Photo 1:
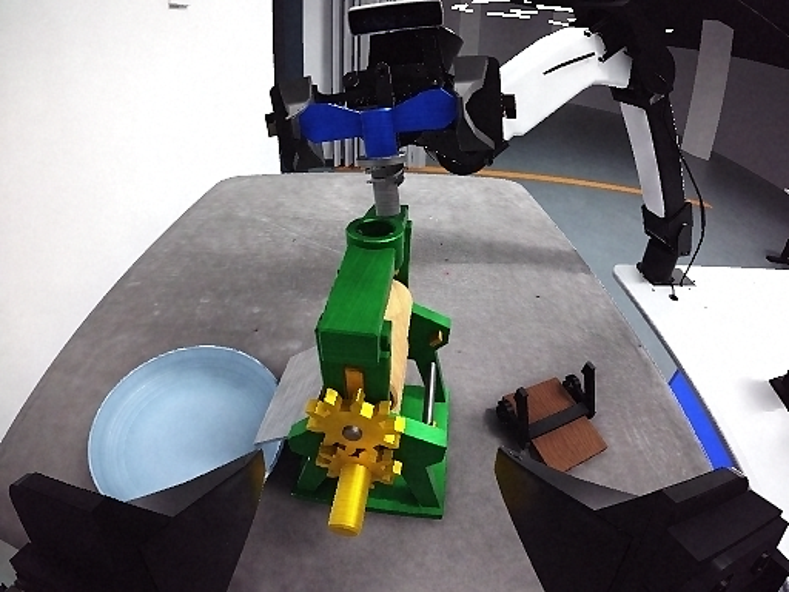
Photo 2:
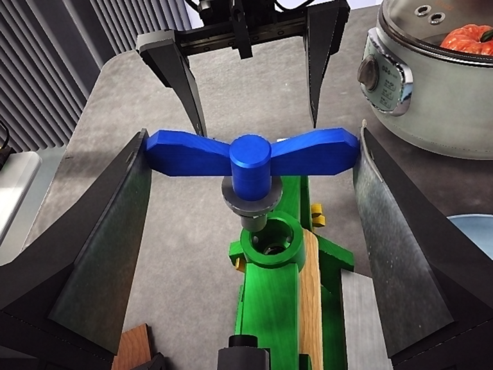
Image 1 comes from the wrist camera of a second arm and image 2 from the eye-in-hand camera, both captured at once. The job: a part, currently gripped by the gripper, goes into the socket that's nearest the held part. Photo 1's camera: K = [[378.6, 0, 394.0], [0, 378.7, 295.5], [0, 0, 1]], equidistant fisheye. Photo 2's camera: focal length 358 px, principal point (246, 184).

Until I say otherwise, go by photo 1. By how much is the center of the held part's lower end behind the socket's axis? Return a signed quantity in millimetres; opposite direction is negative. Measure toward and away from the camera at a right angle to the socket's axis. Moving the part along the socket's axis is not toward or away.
-3
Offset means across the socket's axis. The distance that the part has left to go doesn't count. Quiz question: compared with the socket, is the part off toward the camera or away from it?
Toward it
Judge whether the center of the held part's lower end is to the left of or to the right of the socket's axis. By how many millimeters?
Right, 7 mm
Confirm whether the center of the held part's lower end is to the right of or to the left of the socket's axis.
Right
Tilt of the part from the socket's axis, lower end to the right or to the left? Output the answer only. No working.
Right
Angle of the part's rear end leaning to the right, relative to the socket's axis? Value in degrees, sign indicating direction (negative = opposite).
-8
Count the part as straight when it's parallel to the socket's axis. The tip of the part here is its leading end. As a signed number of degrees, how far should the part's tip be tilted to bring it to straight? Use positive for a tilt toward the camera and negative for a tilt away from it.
-8°
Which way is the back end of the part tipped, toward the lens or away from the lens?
Away from the lens
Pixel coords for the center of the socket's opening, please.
(375, 227)
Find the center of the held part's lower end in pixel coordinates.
(388, 215)
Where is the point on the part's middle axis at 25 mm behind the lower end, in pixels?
(382, 166)
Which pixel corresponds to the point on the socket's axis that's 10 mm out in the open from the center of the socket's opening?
(375, 209)
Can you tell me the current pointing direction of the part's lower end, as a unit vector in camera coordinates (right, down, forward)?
[0.11, 0.87, 0.48]
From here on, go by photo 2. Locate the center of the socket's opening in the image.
(271, 235)
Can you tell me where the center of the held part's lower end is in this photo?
(253, 221)
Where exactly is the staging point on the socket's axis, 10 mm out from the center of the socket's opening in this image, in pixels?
(268, 223)
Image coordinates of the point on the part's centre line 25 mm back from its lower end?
(252, 192)
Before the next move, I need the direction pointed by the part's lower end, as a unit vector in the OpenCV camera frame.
[0.04, 0.56, 0.83]
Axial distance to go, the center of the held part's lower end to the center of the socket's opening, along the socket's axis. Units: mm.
8 mm
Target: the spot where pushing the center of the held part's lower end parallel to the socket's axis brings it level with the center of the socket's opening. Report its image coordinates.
(256, 231)
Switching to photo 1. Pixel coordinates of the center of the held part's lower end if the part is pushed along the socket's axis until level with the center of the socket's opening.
(388, 230)
